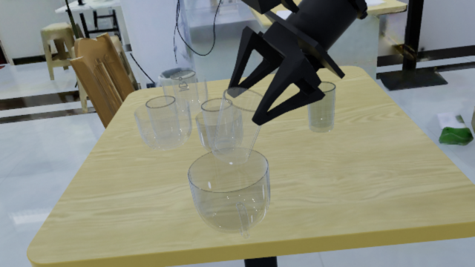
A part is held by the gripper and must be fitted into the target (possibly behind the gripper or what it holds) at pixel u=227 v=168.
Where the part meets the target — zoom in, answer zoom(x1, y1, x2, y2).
zoom(150, 80, 300, 230)
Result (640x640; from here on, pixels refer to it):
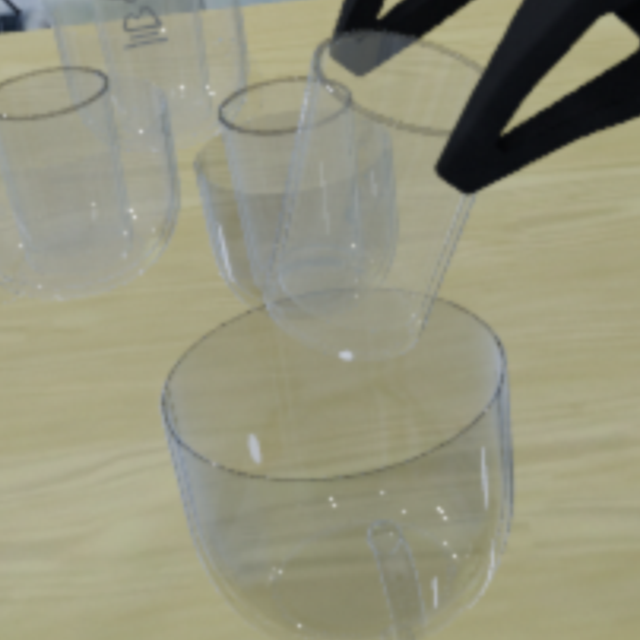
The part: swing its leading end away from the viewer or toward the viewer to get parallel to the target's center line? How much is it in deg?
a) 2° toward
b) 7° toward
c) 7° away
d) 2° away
b
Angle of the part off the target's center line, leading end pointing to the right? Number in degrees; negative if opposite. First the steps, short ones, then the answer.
Leading end at [342, 312]
50 mm back along its center line: [386, 167]
If it were straight, that would be at [320, 156]
The difference has a component of 63.5 px to the right
At about 3.66 px/mm, that's 63.5 / 3.66 = 17.3 mm
Its top leans asin(17.3 / 50) = 20° that way, so its leading end points to the left
Answer: -20
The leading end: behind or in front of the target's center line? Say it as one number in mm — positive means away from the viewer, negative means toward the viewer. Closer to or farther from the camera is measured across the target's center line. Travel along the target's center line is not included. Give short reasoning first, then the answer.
Leading end at [342, 312], target at [333, 375]
Gap along the axis ≈ 18.9 mm
Pushed straight in, it lands at [350, 367]
Its miss has a component of 5.2 px away from the viewer
Scale that way ≈ 1.85 px/mm
Offset = 5.2 / 1.85 = 2.8 mm
Answer: 2.8
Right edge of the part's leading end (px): [419, 323]
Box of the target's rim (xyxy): [166, 290, 500, 477]
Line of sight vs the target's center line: 57°
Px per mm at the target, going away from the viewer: 1.9
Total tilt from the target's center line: 21°
